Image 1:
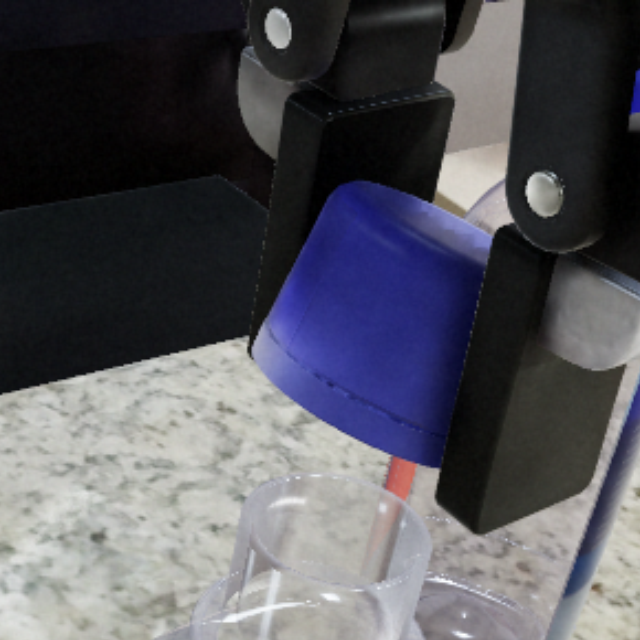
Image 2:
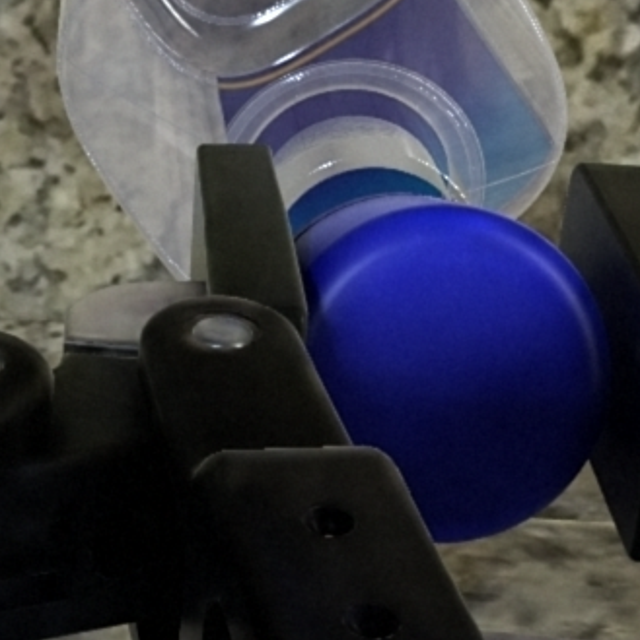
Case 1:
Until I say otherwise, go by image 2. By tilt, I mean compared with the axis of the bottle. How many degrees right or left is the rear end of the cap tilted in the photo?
7.6° right.

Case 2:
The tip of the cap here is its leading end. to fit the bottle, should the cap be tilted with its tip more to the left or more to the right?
right

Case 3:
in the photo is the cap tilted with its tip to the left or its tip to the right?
left

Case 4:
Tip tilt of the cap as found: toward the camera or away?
As found, the tip is tilted 19.4° away from the camera.

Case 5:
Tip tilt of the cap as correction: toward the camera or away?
As correction, the tip should be tilted 19.4° toward the camera.

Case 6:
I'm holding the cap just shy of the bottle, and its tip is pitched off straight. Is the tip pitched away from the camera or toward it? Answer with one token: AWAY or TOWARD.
AWAY
